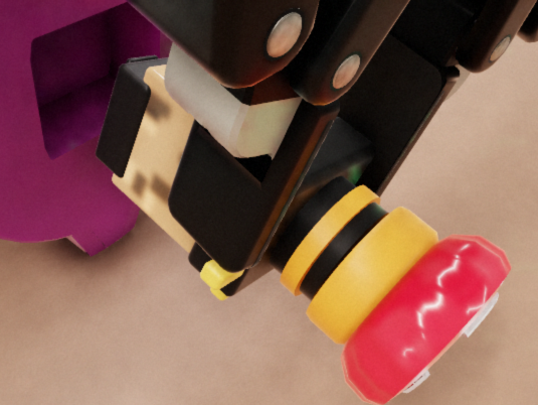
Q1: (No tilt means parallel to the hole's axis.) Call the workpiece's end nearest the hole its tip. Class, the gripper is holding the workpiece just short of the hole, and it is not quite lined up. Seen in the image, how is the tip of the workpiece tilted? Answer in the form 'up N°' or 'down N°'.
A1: up 8°
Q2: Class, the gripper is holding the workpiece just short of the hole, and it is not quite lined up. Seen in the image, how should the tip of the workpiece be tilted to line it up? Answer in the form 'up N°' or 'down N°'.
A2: down 8°
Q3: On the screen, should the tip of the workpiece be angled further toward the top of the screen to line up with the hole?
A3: No
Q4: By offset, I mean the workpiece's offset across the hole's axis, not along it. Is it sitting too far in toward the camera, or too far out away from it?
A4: Too far out away from it
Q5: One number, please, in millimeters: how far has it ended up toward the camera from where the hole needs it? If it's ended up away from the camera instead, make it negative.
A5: -4.3 mm
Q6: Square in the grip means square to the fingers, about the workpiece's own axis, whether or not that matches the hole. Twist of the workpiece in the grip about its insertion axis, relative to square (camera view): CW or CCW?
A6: CW
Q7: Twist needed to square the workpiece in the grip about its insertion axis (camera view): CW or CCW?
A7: CCW
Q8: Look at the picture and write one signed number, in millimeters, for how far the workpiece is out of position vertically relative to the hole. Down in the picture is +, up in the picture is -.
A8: -2.8 mm
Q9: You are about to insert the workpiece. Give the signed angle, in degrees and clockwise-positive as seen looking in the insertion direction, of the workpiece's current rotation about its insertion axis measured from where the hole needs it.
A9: +15°
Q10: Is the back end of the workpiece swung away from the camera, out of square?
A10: Yes
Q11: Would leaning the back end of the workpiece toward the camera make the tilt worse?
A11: No
